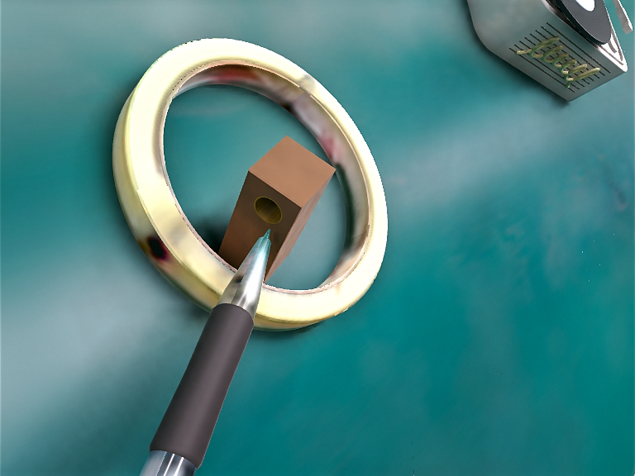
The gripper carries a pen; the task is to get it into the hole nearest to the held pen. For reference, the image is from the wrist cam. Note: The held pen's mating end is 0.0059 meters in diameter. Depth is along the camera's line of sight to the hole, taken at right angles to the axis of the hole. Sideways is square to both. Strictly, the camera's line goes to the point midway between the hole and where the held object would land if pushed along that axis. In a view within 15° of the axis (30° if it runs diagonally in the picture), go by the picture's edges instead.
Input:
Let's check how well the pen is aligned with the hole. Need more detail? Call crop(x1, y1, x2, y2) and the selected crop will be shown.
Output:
crop(170, 170, 330, 330)
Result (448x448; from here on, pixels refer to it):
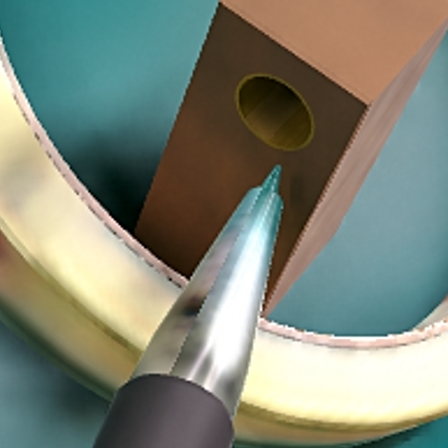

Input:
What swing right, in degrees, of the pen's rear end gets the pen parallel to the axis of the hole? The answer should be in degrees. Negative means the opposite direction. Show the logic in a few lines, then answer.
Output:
Leading end at (278, 167)
20 mm back along its center line: (204, 346)
If it were straight, that would be at (145, 313)
The difference has a component of 65.0 px right
At about 12.8 px/mm, that's 65.0 / 12.8 = 5.1 mm
Its rear end leans asin(5.1 / 20) = 15° that way, so its leading end points left
Answer: -15

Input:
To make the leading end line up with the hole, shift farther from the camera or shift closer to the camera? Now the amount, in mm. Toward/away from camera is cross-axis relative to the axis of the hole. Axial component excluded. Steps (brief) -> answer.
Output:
Leading end at (278, 167), hole at (274, 112)
Gap along the axis ≈ 2.9 mm
Pushed straight in, it lands at (295, 149)
Its miss has a component of 12.8 px farther from the camera
Scale that way ≈ 7.42 px/mm
Offset = 12.8 / 7.42 = 1.7 mm
Answer: 1.7 mm closer
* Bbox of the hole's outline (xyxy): [238, 76, 311, 147]
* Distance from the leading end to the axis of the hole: 3.9 mm
